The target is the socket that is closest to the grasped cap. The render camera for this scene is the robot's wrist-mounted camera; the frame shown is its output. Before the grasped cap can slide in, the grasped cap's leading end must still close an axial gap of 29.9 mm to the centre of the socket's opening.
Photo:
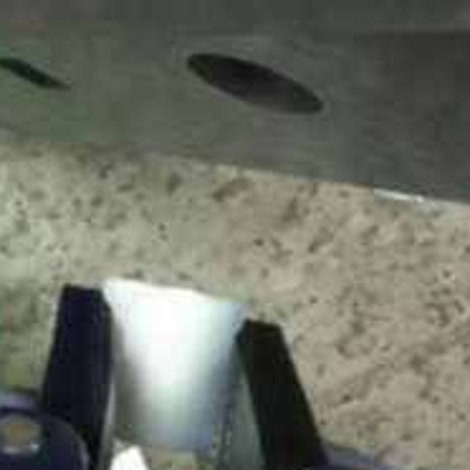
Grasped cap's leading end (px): [176, 290]
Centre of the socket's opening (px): [253, 85]
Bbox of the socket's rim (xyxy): [186, 53, 322, 114]
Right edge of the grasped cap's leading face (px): [248, 303]
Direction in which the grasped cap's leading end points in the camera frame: [0.18, -0.98, 0.11]
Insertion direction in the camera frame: [0.35, -0.93, 0.09]
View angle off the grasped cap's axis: 88.4 degrees
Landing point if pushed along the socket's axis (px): [255, 80]
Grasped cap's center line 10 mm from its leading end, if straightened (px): [149, 363]
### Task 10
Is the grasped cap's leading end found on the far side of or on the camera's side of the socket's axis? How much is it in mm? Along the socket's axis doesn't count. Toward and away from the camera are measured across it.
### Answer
2.6 mm to the camera's side
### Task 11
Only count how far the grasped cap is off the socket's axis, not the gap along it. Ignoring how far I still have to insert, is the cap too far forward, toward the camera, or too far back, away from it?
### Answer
It's too far forward.
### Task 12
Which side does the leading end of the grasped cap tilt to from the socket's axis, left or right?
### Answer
Left
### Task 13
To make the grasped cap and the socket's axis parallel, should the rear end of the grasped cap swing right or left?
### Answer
Left
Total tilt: 10.4 degrees
